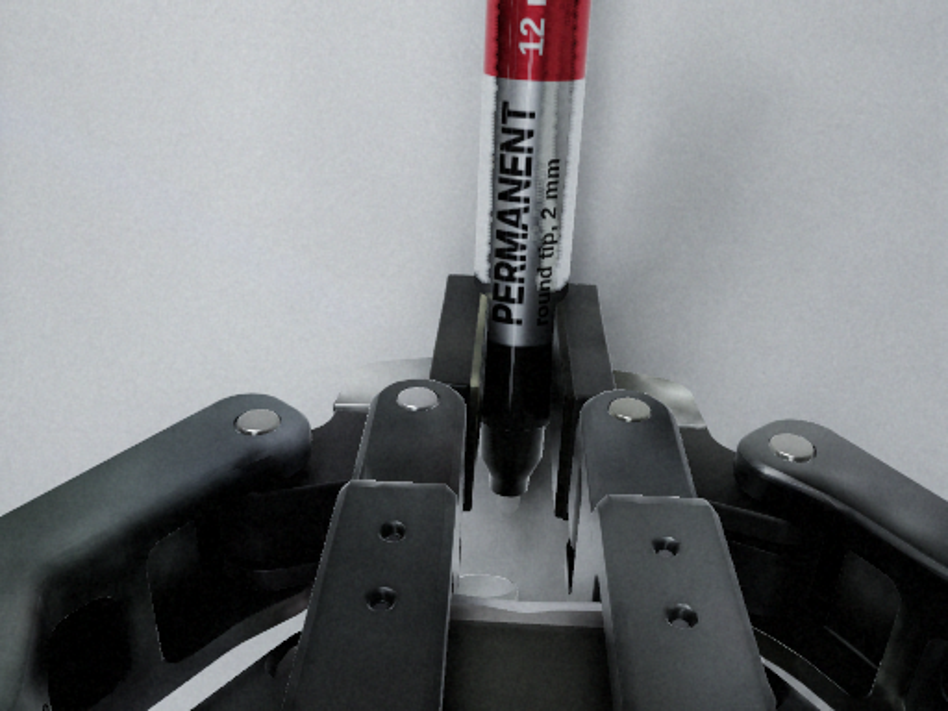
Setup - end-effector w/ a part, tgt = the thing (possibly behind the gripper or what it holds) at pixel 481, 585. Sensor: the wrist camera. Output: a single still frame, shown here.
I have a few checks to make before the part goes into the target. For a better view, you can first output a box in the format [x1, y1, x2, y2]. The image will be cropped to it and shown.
[340, 371, 680, 711]
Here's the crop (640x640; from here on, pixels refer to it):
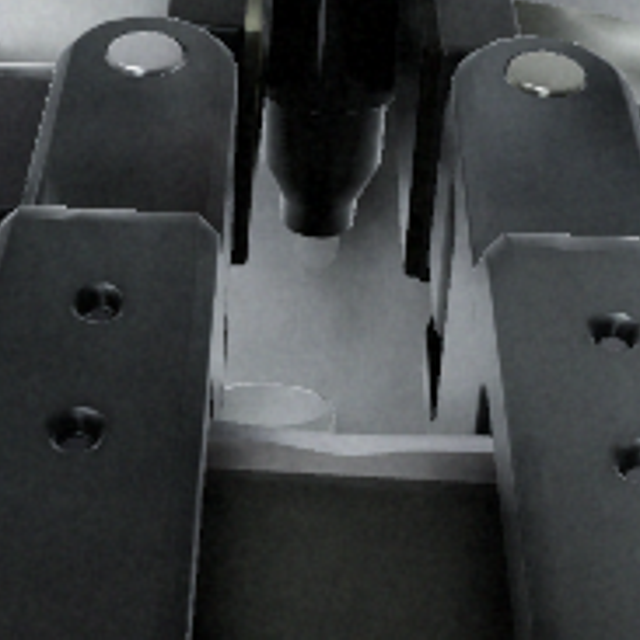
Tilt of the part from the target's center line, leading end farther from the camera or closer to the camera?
farther
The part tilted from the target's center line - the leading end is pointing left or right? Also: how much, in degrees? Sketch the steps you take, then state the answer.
Leading end at [313, 273]
20 mm back along its center line: [325, 87]
If it were straight, that would be at [320, 67]
The difference has a component of 4.4 px right
At about 10.8 px/mm, that's 4.4 / 10.8 = 0.4 mm
Its tail end leans asin(0.4 / 20) = 1° that way, so its leading end points left
Final answer: 1 degree left
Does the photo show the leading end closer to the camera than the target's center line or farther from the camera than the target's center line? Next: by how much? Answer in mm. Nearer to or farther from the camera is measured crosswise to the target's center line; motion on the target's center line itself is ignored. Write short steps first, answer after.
Leading end at [313, 273], target at [265, 404]
Gap along the axis ≈ 13.2 mm
Pushed straight in, it lands at [309, 406]
Its miss has a component of 0.2 px closer to the camera
Scale that way ≈ 3.53 px/mm
Offset = 0.2 / 3.53 = 0.1 mm
Final answer: 0.1 mm closer
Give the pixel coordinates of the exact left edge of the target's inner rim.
[205, 402]
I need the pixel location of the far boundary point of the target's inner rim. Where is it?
[266, 384]
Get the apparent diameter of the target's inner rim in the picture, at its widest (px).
119
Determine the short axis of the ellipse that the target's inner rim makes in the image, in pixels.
41
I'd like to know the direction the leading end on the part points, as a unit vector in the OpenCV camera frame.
[-0.04, 0.92, 0.40]
